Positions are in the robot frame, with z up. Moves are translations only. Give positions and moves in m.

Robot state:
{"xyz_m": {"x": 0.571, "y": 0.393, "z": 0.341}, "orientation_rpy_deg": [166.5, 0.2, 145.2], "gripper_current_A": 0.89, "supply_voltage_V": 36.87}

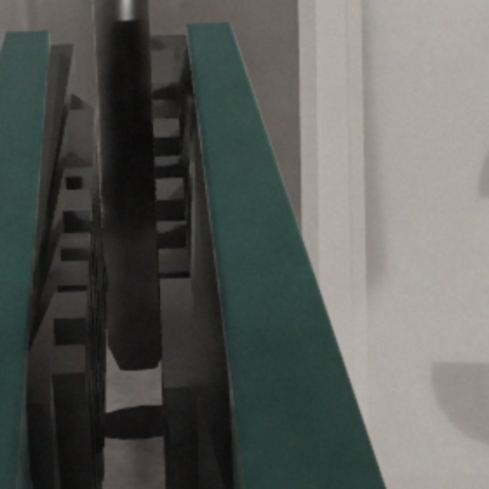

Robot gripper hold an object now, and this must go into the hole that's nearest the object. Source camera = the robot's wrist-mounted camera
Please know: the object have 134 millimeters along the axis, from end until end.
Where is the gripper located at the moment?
{"x": 0.571, "y": 0.393, "z": 0.341}

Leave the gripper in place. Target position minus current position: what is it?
{"x": 0.000, "y": 0.000, "z": 0.000}
